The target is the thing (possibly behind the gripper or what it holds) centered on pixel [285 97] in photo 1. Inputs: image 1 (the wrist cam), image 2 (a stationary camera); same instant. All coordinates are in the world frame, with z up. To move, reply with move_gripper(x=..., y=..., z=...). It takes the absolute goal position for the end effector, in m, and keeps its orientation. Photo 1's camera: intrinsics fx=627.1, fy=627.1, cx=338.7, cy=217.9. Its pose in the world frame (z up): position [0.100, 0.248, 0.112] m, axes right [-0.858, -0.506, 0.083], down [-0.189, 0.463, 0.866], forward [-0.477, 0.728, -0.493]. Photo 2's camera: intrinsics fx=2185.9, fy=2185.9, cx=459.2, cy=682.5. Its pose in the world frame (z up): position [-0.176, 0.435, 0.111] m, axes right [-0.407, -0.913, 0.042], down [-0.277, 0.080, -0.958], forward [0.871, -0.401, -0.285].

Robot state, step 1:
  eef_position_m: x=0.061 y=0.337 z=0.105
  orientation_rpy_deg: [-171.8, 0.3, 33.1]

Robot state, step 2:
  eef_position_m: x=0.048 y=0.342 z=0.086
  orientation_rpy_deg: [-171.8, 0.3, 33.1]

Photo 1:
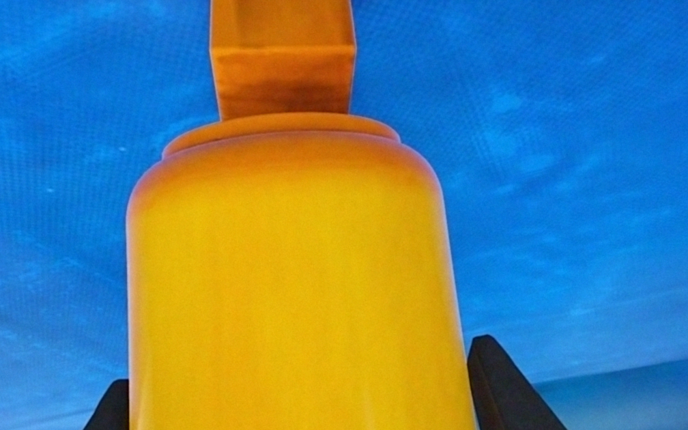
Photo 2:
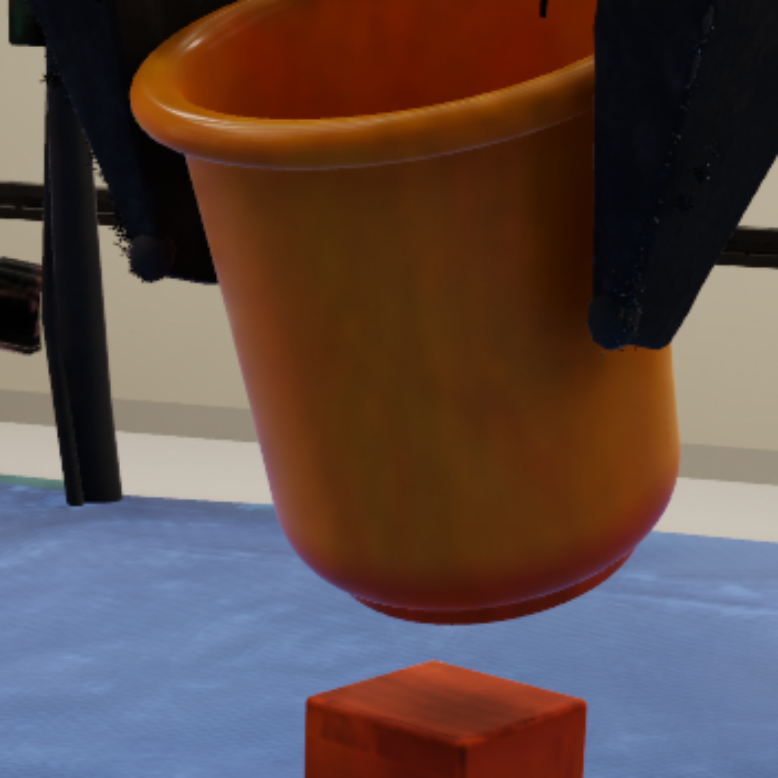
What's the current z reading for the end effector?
0.086

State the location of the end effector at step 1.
x=0.061 y=0.337 z=0.105

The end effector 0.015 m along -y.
move_gripper(x=0.048, y=0.327, z=0.086)
